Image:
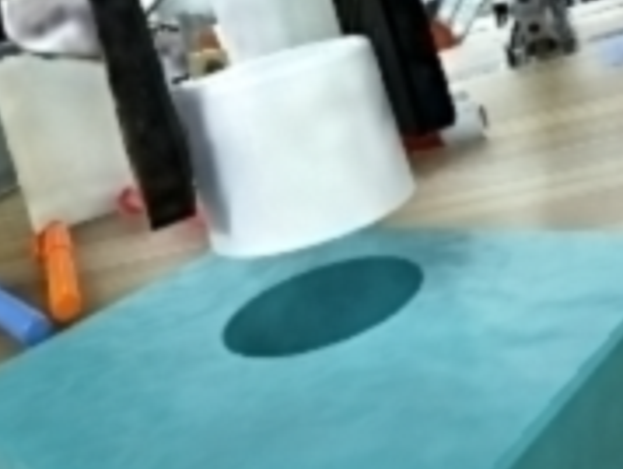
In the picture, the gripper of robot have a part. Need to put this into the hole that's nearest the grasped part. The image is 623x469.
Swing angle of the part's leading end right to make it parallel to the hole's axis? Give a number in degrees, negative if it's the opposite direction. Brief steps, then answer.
Leading end at [314, 213]
20 mm back along its center line: [280, 95]
If it were straight, that would be at [279, 96]
The difference has a component of 1.3 px right
At about 6.08 px/mm, that's 1.3 / 6.08 = 0.2 mm
Its upper end leans asin(0.2 / 20) = 1° that way, so its leading end points left
=> 1
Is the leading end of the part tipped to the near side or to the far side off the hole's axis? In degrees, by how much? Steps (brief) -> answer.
If it were straight, the part would be seen about 76° from end-on
It's seen about 76° from end-on
Its upper end leans 76 - 76 = 0°
=> 0 degrees
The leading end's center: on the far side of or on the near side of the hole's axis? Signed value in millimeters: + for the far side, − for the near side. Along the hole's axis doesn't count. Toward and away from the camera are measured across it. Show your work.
Leading end at [314, 213], hole at [322, 301]
Gap along the axis ≈ 17.4 mm
Pushed straight in, it lands at [344, 317]
Its miss has a component of 22.0 px to the near side
Scale that way ≈ 2.26 px/mm
Offset = 22.0 / 2.26 = 9.7 mm
=> -9.7
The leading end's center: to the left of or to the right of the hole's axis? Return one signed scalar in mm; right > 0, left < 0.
2.8
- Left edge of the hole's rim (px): [222, 335]
